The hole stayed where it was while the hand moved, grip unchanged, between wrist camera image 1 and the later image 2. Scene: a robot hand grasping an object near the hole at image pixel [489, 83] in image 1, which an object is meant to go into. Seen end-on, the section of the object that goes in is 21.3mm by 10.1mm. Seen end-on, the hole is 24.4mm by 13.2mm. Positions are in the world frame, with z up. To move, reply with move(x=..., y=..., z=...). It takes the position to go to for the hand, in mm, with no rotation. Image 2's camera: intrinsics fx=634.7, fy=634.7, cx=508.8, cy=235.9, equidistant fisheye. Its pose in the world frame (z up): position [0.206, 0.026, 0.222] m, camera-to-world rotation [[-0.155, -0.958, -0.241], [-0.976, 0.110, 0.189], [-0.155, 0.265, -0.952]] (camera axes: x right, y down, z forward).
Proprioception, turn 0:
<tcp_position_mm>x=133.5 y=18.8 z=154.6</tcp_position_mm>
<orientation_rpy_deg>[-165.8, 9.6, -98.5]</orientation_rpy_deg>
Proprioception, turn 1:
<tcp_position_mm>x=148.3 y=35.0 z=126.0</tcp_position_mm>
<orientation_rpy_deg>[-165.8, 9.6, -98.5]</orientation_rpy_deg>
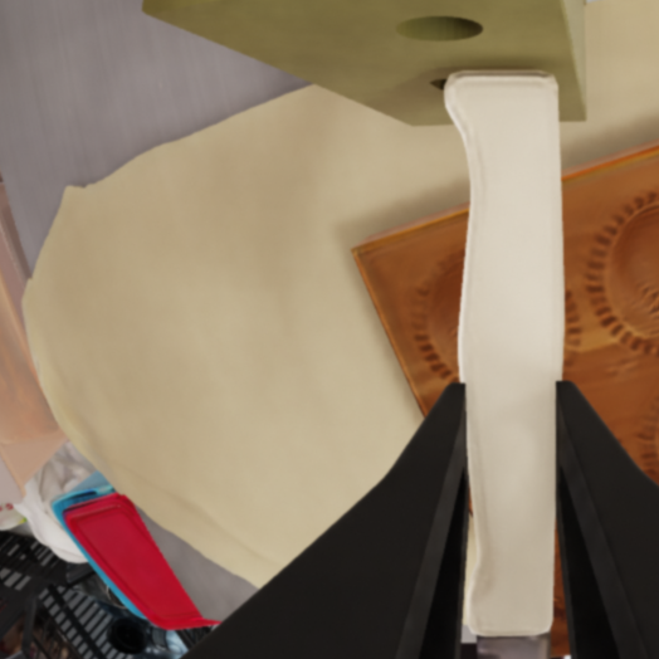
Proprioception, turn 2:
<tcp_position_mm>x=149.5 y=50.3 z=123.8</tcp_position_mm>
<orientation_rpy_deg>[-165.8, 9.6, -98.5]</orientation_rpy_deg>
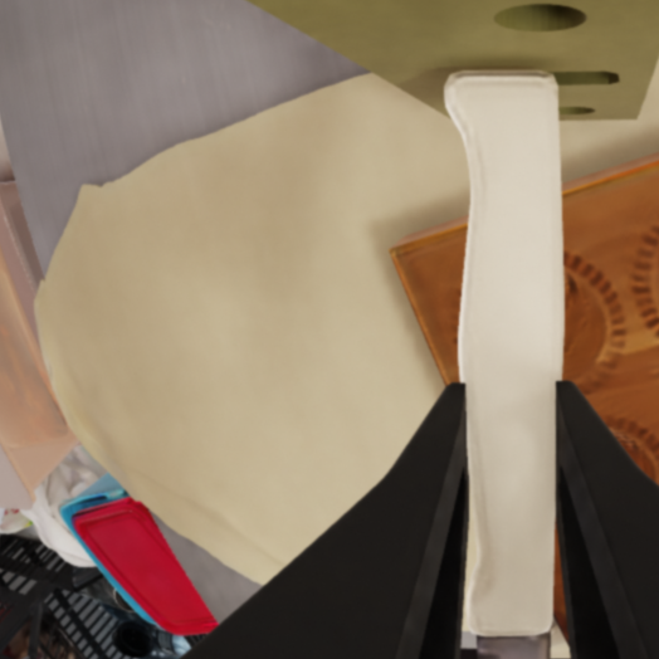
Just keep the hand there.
move(x=149.5, y=50.3, z=123.8)
